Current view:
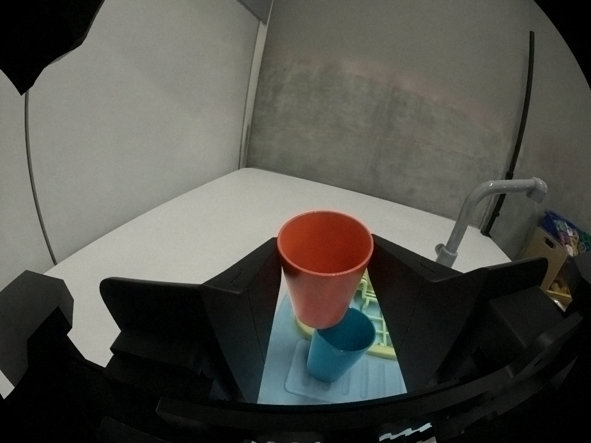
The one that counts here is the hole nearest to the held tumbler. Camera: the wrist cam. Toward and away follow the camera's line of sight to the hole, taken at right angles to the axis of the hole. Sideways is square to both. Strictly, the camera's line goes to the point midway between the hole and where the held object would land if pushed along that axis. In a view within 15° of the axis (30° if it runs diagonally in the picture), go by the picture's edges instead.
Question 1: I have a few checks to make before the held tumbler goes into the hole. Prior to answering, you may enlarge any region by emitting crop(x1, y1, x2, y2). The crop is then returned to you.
crop(220, 180, 410, 370)
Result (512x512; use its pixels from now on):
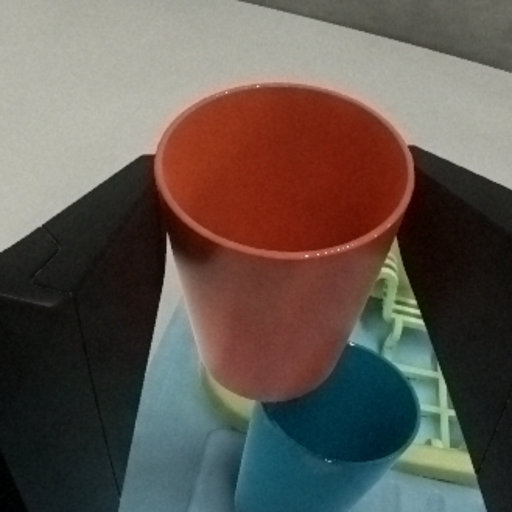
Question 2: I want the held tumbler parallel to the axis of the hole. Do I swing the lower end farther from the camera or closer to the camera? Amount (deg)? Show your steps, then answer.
If it were straight, the held tumbler would be seen about 46° from end-on
It's seen about 32° from end-on
Its rear end leans 46 - 32 = 14° closer to the camera, so its lower end points farther from the camera
So: 14° closer
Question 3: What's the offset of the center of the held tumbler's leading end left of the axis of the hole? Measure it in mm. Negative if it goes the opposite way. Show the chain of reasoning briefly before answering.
Lower end at [269, 340], hole at [342, 396]
Gap along the axis ≈ 16.7 mm
Pushed straight in, it lands at [252, 388]
Its miss has a component of 85.8 px left
Scale that way ≈ 4.21 px/mm
Offset = 85.8 / 4.21 = 20.4 mm
So: +20.4
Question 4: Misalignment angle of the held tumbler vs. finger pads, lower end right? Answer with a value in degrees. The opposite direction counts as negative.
-1
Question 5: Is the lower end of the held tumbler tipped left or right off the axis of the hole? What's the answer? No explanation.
Right
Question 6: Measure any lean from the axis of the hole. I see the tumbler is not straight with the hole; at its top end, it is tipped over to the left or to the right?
It is tipped to the left.
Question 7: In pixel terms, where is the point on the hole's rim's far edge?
[358, 346]
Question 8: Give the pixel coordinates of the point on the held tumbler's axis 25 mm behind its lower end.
[276, 269]
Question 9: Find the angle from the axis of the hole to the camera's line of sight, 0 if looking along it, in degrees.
44
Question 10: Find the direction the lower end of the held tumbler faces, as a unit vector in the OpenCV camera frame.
[0.03, 0.80, 0.60]
